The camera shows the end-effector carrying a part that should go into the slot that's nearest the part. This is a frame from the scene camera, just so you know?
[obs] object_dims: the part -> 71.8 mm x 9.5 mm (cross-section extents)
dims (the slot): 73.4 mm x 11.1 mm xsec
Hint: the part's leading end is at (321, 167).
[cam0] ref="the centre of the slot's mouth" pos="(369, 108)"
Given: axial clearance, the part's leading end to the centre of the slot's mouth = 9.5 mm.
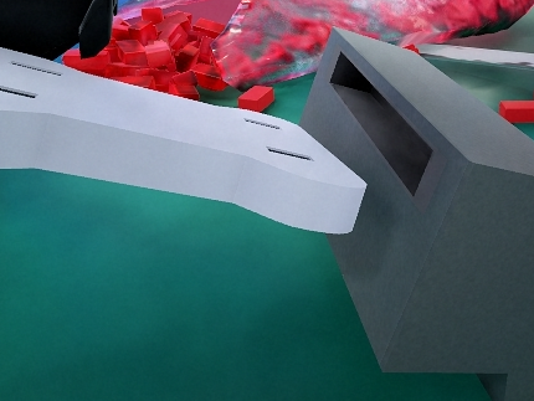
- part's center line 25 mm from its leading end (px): (223, 145)
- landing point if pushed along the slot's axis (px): (354, 173)
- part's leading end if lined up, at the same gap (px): (337, 100)
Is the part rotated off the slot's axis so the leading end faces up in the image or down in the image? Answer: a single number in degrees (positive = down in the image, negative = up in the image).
2
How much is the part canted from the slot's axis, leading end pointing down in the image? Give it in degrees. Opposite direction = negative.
2
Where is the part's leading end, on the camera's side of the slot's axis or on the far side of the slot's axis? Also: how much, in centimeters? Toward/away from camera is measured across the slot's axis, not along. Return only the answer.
0.05 cm to the far side
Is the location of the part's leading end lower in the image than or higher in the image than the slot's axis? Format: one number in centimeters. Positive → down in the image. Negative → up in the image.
1.75
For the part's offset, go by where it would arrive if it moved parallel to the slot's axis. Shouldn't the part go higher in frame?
Yes
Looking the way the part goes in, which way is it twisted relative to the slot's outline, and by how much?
Counterclockwise, 12°
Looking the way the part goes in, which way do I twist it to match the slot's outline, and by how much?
Clockwise, 12°
